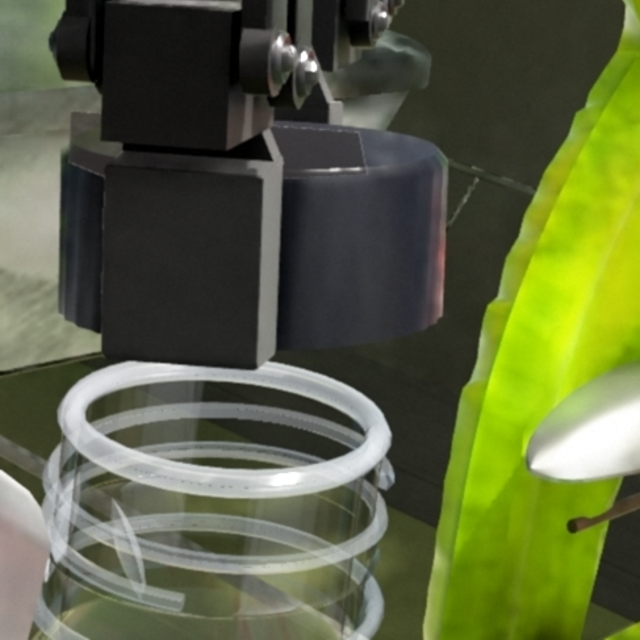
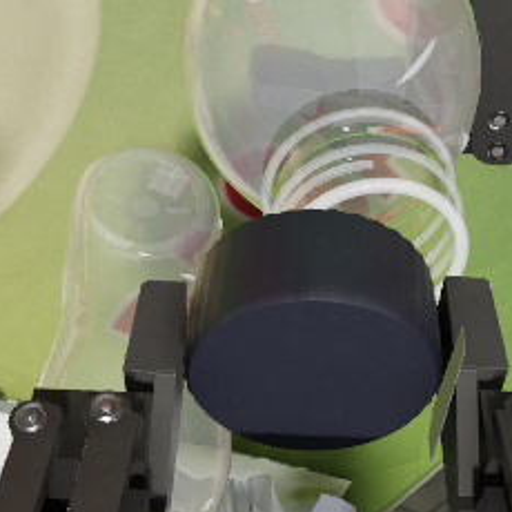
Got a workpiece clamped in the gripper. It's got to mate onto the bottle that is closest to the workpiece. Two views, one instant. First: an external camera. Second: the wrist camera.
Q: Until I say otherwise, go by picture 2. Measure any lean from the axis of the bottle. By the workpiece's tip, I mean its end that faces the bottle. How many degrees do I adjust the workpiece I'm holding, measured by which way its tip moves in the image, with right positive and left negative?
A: -6°
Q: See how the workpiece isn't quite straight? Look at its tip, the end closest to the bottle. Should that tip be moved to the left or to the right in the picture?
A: Left
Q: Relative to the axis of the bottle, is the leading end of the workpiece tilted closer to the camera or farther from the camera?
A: Closer
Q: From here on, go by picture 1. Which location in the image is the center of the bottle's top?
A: (228, 410)
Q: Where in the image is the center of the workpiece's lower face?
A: (253, 307)
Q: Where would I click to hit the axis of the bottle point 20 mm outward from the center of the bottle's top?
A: (250, 223)
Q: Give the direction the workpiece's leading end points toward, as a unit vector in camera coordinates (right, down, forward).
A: [-0.05, 0.99, 0.13]
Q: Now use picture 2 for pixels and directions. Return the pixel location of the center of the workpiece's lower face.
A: (312, 297)
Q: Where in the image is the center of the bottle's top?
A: (373, 263)
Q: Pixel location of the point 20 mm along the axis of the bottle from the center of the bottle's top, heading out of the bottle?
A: (391, 344)
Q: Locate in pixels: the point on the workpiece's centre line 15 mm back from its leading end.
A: (312, 368)
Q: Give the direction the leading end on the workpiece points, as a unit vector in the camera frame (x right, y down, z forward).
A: [0.02, -0.76, 0.65]
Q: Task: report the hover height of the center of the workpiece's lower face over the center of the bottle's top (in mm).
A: 7.5 mm
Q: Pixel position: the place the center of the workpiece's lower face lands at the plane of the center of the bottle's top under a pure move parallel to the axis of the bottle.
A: (308, 268)
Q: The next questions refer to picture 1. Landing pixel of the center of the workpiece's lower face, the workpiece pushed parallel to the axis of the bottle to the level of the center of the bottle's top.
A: (245, 373)
